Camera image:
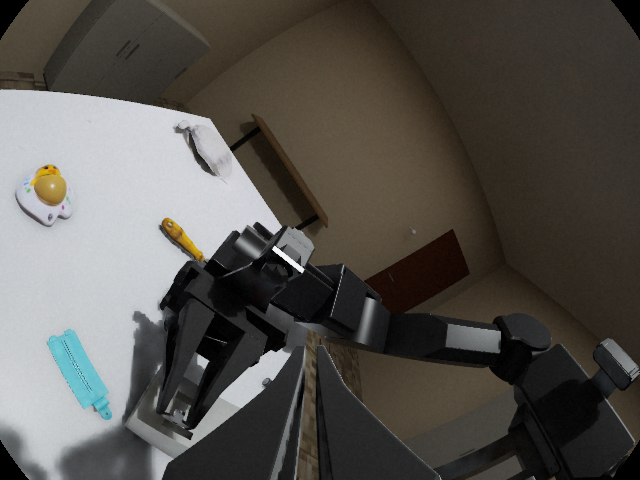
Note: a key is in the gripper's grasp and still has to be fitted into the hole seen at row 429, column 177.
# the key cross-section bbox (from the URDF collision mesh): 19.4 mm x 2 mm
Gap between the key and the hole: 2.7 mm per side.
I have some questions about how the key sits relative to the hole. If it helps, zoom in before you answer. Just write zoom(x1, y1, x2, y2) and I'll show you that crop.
zoom(110, 350, 240, 480)
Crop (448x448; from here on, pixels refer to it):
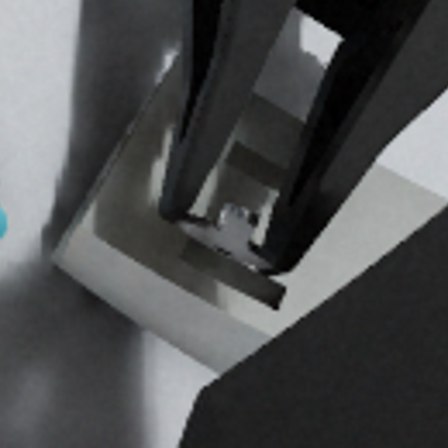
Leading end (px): (223, 249)

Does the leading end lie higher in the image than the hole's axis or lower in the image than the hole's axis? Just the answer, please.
Lower

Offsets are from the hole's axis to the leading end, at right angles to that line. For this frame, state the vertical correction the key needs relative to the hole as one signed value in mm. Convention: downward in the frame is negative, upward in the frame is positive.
+8 mm
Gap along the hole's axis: 29 mm

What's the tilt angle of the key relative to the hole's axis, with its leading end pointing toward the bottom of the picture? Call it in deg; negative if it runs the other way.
-14

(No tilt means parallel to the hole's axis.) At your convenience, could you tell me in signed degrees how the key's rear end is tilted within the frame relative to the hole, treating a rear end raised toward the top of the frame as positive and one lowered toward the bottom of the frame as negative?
-14°
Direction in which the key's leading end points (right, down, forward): [-0.53, 0.69, 0.49]

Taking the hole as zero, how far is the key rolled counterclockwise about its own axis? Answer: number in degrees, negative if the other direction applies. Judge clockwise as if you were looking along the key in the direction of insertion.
+2
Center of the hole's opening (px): (233, 273)

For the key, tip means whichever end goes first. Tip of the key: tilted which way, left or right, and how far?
5° to the right

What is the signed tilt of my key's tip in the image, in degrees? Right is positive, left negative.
5°
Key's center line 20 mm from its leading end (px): (232, 235)
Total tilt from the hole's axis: 15°
